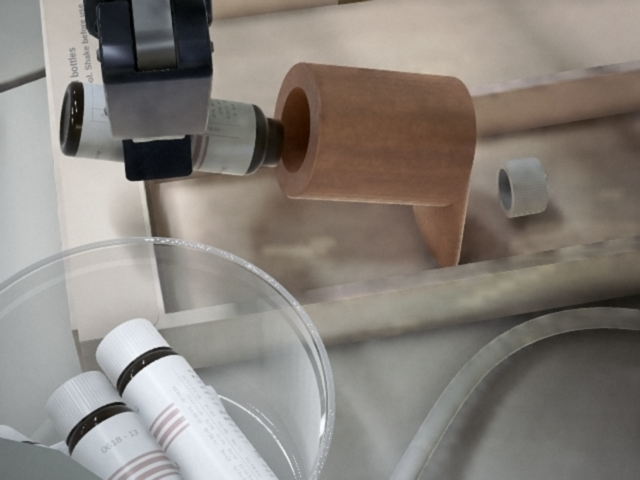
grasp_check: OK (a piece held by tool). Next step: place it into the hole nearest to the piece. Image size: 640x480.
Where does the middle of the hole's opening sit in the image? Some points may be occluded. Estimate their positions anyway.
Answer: (294,130)
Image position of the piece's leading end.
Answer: (276,143)
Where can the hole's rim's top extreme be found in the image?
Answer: (297,86)
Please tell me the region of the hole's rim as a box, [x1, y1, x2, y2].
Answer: [279, 87, 310, 173]
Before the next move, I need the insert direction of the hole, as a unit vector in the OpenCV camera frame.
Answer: [0.93, 0.04, 0.37]
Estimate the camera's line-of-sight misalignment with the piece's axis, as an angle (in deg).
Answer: 73
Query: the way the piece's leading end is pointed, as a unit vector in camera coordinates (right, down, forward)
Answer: [0.94, 0.09, 0.34]
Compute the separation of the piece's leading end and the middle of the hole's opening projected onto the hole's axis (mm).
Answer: 7.8
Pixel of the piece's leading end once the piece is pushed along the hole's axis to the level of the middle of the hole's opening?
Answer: (298,144)
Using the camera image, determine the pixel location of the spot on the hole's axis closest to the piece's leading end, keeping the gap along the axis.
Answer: (272,128)
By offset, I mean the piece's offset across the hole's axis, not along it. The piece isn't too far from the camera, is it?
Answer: No, it isn't.
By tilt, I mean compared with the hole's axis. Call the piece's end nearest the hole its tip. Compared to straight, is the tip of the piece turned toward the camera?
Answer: Yes
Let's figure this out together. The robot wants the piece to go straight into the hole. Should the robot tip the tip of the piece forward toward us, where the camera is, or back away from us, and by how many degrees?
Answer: Back away from us, 2 degrees.
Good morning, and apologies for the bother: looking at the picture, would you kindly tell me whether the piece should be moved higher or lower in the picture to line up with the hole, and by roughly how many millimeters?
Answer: Higher, by 4.7 mm
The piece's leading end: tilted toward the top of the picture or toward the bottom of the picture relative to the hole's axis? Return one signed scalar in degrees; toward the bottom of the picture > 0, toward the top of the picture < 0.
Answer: 3
